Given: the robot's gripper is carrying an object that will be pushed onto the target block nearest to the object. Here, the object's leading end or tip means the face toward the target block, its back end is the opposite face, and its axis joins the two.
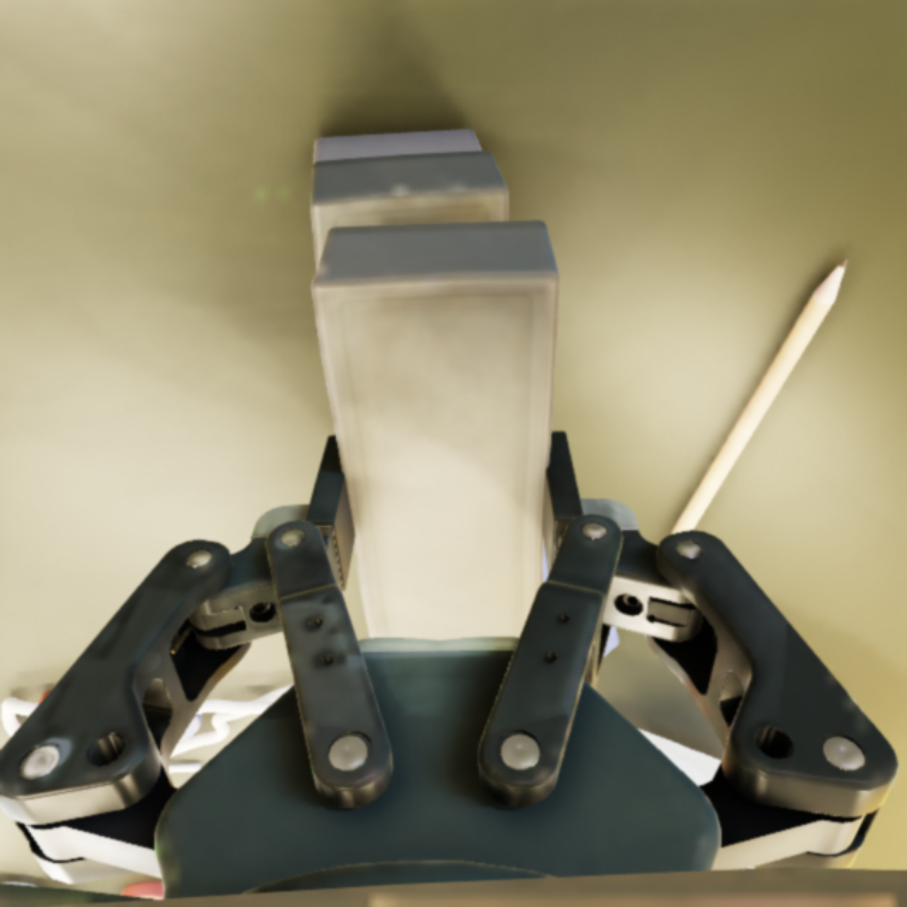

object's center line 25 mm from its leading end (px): [447, 497]
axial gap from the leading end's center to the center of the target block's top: 20.0 mm
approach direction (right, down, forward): [-0.12, -0.64, 0.76]

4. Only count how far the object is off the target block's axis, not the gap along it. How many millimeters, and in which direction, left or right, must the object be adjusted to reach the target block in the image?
5.4 mm, left

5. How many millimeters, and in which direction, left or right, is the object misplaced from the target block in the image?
5.4 mm, right
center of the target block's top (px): [422, 400]
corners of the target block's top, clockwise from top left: [305, 201], [510, 186], [502, 536], [360, 551]

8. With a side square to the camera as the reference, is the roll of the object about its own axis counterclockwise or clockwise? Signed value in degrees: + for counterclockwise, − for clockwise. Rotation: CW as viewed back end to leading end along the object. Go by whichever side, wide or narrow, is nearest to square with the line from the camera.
+2.5
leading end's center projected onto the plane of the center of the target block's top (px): [439, 396]

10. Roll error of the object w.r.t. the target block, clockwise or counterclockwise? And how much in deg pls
counterclockwise, 0.5°

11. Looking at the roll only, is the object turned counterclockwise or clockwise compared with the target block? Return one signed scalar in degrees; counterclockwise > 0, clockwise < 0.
+0.5
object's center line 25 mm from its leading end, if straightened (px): [458, 498]
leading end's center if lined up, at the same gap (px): [428, 441]

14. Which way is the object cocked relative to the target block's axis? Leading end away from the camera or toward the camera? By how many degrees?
away, 1.5°

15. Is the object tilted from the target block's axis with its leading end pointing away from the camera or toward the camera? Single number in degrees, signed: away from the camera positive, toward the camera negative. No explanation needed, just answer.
+1.5
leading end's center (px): [447, 437]
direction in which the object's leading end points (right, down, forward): [-0.01, -0.63, 0.77]

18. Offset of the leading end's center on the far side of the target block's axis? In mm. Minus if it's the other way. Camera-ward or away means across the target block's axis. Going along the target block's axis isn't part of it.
-0.5
